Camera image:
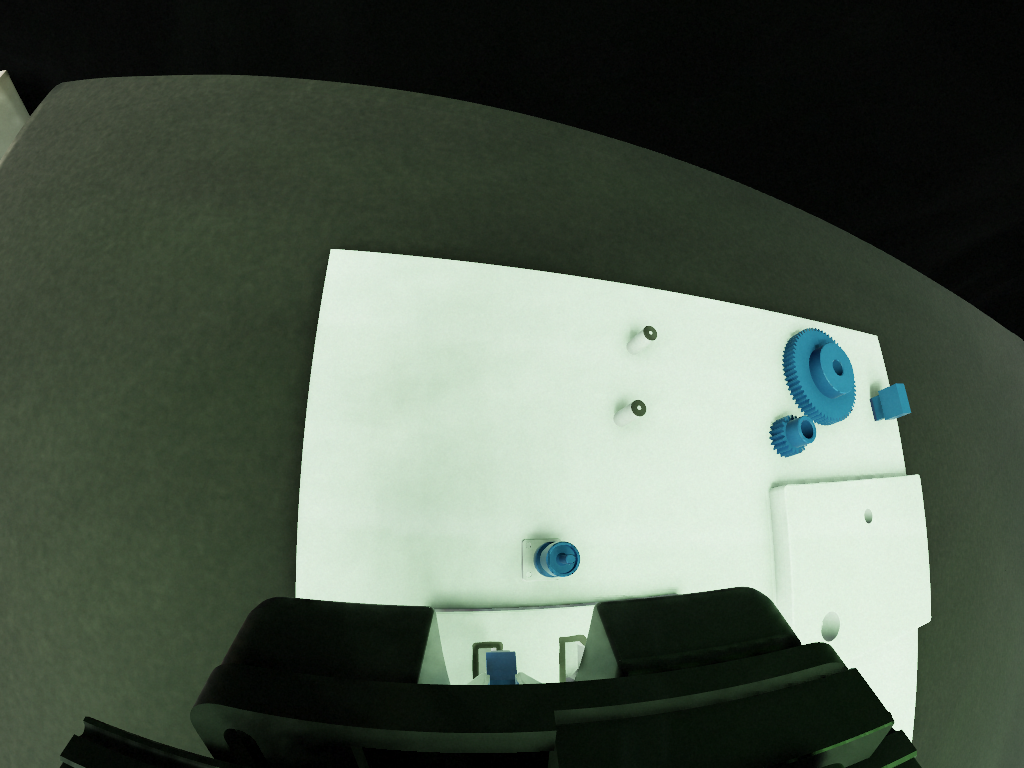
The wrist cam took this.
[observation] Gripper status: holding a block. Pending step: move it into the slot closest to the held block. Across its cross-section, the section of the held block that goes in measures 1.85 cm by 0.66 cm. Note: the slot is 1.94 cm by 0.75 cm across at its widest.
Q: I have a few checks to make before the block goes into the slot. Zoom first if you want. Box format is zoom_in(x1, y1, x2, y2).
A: zoom_in(430, 610, 570, 750)
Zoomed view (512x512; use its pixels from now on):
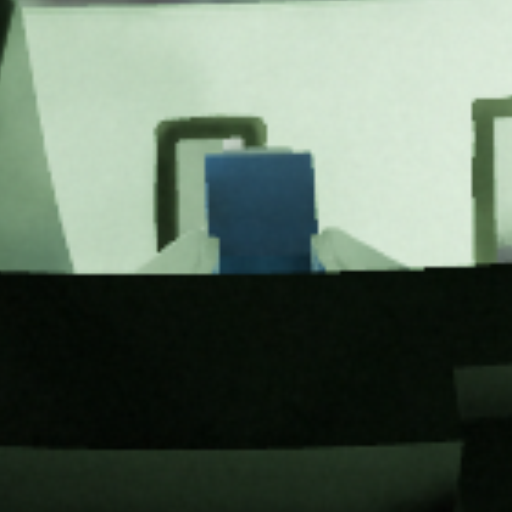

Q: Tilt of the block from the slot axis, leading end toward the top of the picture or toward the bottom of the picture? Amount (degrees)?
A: 0°

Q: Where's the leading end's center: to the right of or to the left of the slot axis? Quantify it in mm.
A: 0.6 mm left

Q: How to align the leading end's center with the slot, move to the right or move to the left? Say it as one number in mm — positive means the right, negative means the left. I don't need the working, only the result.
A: 0.6

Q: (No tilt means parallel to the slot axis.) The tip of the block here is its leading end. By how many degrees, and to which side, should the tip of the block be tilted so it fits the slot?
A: 12° to the left

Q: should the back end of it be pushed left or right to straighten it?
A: right

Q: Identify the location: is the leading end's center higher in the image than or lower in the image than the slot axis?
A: Higher

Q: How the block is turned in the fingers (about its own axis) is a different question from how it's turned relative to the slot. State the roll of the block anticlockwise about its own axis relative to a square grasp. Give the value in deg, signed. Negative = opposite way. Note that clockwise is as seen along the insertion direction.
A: 1

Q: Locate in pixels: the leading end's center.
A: (259, 239)

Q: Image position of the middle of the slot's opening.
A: (212, 223)

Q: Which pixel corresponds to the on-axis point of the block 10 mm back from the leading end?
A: (261, 264)

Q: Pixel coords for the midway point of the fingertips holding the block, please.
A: (258, 268)

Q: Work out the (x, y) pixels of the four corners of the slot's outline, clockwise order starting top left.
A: (176, 140), (245, 137), (247, 304), (179, 308)

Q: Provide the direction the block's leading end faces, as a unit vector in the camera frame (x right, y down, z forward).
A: [-0.04, 0.33, 0.94]

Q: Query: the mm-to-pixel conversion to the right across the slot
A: 9.2

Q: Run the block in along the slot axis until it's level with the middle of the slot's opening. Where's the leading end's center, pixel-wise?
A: (206, 190)

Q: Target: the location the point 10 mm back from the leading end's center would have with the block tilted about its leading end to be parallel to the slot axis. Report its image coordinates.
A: (286, 262)
